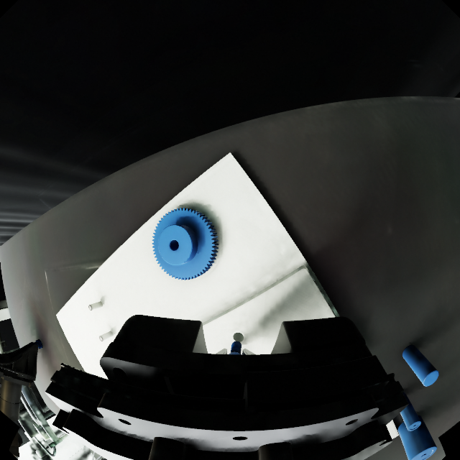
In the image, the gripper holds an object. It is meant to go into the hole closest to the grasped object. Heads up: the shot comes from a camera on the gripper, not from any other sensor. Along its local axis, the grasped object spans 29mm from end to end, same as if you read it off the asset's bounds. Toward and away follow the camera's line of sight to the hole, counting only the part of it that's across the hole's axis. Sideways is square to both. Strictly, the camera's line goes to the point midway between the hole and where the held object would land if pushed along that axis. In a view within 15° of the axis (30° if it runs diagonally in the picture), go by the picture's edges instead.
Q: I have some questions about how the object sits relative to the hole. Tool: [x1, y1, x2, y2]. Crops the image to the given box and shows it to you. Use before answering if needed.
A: [190, 290, 290, 390]
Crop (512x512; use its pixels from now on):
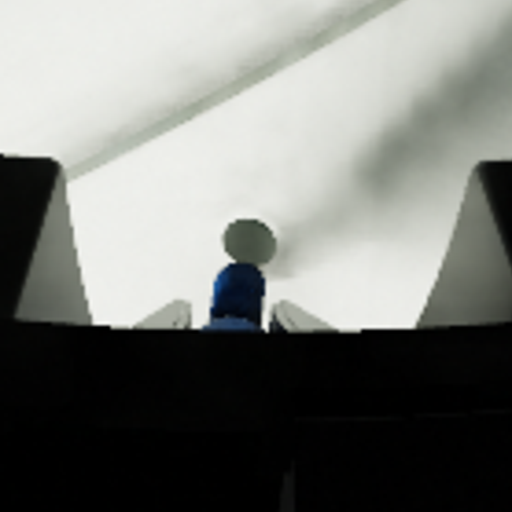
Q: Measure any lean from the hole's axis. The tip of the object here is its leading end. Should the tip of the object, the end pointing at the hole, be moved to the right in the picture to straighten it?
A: Yes
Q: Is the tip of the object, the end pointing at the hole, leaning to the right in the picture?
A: No
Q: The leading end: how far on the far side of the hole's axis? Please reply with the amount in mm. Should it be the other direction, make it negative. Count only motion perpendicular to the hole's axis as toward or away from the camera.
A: 5.3
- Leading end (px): (240, 281)
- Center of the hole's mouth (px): (249, 242)
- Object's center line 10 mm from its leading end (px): (236, 314)
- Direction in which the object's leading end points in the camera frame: [0.08, -0.01, 1.00]
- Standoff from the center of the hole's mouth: 3.5 mm
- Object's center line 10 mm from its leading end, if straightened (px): (222, 311)
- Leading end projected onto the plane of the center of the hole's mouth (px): (245, 271)
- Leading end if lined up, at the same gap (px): (243, 252)
